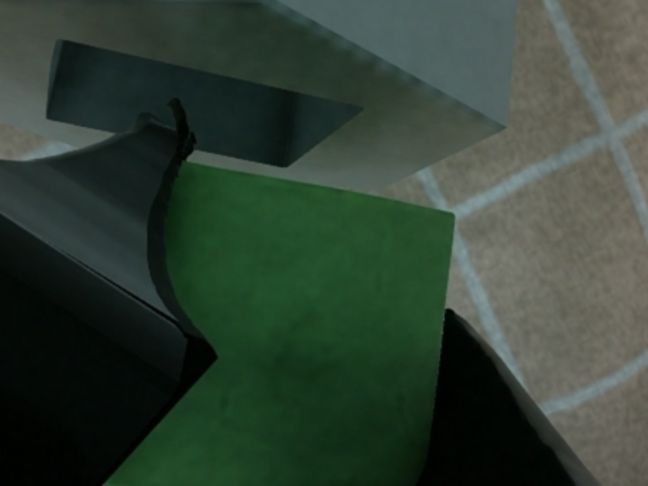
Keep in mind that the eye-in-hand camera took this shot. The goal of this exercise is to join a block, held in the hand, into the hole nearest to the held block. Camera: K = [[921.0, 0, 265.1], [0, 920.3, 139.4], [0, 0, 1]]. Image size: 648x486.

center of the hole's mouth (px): (188, 113)
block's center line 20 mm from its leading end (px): (245, 352)
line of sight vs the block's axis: 82°
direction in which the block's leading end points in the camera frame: [0.15, -0.97, 0.19]
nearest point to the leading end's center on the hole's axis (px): (176, 181)
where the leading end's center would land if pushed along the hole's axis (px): (280, 122)

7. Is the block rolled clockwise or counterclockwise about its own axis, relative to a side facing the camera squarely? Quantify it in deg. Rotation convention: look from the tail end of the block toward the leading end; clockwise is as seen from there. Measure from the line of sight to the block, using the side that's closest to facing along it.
16° clockwise

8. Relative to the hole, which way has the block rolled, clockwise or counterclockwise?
clockwise

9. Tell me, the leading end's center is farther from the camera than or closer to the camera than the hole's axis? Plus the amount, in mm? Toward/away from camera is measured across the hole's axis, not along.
3.1 mm closer

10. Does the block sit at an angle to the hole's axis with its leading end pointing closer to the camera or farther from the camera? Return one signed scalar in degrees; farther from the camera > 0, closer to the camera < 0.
-5

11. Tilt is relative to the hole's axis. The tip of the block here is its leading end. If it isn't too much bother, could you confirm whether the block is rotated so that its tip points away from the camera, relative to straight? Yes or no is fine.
No
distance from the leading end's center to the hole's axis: 12.3 mm
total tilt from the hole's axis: 5°
